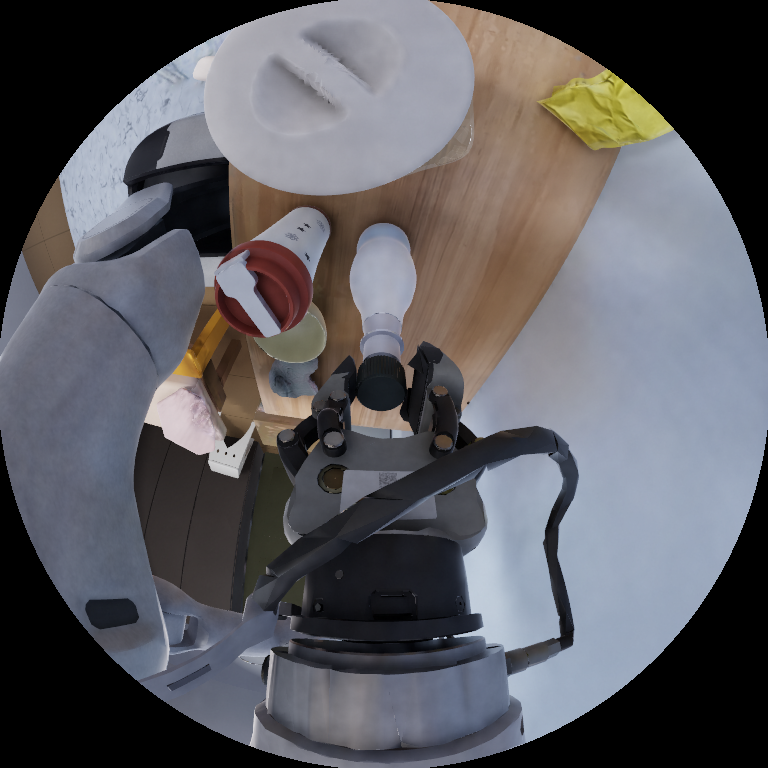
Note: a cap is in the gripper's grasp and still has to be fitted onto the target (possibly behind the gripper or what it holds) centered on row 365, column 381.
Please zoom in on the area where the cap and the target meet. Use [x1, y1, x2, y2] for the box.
[340, 330, 440, 430]
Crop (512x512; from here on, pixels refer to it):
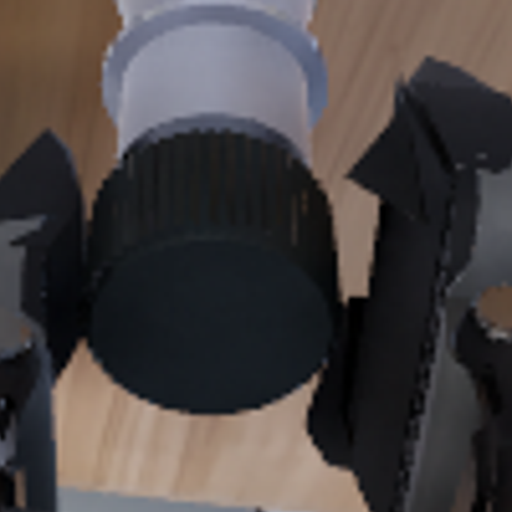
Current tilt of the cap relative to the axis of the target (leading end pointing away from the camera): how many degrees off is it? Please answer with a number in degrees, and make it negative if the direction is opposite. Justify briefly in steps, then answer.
Leading end at [211, 228]
10 mm back along its center line: [211, 279]
If it were straight, that would be at [210, 289]
The difference has a component of 8.8 px closer to the camera
At about 5.05 px/mm, that's 8.8 / 5.05 = 1.7 mm
Its tail end leans asin(1.7 / 10) = 10° that way, so its leading end points farther from the camera
Answer: 10
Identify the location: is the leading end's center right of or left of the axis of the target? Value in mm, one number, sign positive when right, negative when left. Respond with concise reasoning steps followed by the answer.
Leading end at [211, 228], target at [213, 184]
Gap along the axis ≈ 8.0 mm
Pushed straight on, it lands at [212, 182]
Its miss has a component of 1.0 px left
Scale that way ≈ 7.57 px/mm
Offset = 1.0 / 7.57 = 0.1 mm
Answer: -0.1
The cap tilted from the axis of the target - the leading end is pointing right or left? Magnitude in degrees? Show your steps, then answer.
Leading end at [211, 228]
10 mm back along its center line: [211, 279]
If it were straight, that would be at [210, 289]
The difference has a component of 0.3 px right
At about 8.12 px/mm, that's 0.3 / 8.12 = 0.0 mm
Its tail end leans asin(0.0 / 10) = 0° that way
Answer: 0°
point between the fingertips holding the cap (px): [210, 194]
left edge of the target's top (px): [114, 182]
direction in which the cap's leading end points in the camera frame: [0.00, -0.66, 0.75]
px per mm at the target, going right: 7.6
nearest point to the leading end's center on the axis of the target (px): [212, 229]
